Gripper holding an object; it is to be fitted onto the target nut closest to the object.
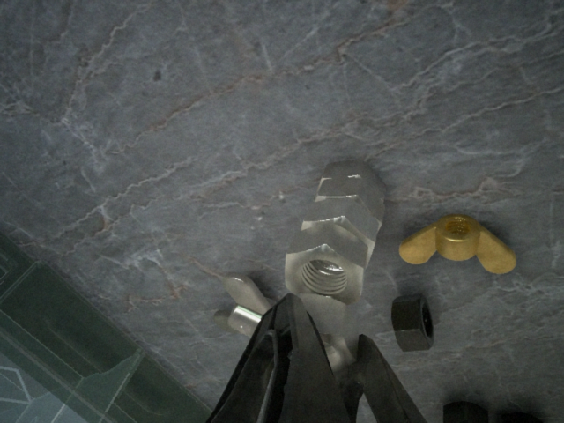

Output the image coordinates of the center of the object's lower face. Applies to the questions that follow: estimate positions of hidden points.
(317, 316)
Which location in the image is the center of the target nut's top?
(322, 281)
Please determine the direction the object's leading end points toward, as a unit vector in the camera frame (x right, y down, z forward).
[0.19, -0.70, 0.69]
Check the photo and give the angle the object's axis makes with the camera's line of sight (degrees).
57.0
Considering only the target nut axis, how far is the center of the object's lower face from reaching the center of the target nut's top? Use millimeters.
3.7 mm
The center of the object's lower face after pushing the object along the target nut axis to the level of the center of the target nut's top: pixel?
(319, 307)
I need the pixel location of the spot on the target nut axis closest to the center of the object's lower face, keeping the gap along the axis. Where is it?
(320, 289)
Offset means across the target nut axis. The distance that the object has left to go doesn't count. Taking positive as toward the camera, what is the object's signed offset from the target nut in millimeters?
-11.4 mm
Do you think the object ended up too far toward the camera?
No
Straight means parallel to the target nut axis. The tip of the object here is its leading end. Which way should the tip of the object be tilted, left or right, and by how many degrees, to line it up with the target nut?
Right, 5.0 degrees
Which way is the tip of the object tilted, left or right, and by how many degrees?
Left, 5.0 degrees
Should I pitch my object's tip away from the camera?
Yes.
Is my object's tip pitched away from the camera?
No.
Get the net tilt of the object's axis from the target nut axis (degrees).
10.0
